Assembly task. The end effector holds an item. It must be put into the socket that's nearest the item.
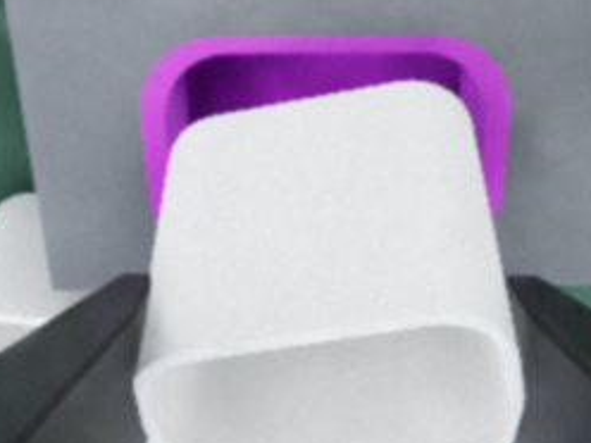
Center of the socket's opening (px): (325, 154)
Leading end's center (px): (326, 173)
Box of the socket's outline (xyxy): [164, 52, 484, 247]
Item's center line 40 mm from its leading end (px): (331, 400)
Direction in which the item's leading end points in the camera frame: [-0.02, -0.68, 0.73]
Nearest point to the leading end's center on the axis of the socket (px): (326, 171)
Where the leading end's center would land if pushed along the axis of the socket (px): (325, 156)
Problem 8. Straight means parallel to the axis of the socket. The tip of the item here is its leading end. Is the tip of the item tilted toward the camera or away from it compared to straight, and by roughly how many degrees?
Toward the camera, 14°
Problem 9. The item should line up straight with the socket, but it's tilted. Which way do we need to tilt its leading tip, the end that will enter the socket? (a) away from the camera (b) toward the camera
a
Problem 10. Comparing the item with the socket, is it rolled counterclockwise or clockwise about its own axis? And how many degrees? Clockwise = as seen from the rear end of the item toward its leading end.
Counterclockwise, 12°
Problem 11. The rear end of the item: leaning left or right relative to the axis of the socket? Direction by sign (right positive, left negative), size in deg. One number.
-1
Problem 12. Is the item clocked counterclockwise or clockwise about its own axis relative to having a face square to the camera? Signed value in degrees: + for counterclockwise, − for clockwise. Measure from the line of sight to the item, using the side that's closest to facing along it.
+11
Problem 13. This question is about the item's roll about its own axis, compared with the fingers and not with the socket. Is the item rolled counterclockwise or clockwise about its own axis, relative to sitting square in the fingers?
Counterclockwise
